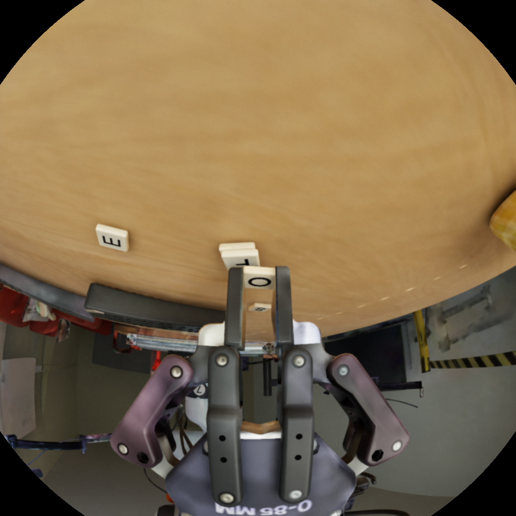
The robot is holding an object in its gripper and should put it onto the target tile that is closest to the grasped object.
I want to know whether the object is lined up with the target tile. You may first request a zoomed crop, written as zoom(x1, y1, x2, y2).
zoom(200, 210, 350, 360)
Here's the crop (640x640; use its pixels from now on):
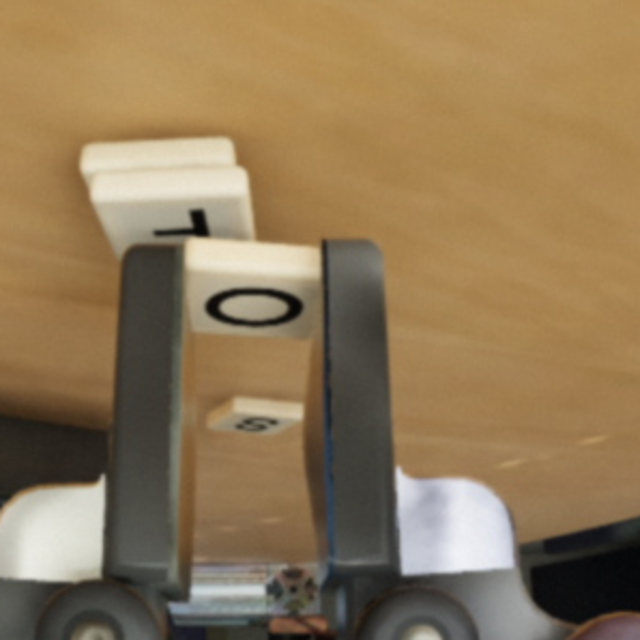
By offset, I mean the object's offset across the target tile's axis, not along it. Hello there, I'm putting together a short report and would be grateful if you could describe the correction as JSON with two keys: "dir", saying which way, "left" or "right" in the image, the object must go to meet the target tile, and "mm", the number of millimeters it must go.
{"dir": "left", "mm": 9.5}
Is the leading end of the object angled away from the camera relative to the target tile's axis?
Yes
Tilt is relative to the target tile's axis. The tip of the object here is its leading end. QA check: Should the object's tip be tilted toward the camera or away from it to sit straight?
The tip should be tilted 4° toward the camera.
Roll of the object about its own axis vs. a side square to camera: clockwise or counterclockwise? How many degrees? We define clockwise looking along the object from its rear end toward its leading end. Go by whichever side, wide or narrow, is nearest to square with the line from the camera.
10 deg clockwise
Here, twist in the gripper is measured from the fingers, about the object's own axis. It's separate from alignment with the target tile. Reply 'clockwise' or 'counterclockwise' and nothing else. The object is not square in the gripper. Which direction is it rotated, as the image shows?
clockwise
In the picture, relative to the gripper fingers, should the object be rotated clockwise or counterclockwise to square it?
It should be rotated counterclockwise.
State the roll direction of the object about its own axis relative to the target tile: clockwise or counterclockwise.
Clockwise
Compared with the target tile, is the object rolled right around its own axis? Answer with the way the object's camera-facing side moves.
Yes
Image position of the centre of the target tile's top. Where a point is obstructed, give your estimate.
(176, 231)
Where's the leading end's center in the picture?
(253, 277)
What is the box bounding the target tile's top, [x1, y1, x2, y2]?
[85, 192, 256, 265]
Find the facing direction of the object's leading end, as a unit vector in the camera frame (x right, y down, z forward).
[0.00, -0.85, 0.52]
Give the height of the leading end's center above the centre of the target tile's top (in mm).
6.1
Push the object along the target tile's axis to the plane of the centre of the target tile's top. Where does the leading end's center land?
(252, 231)
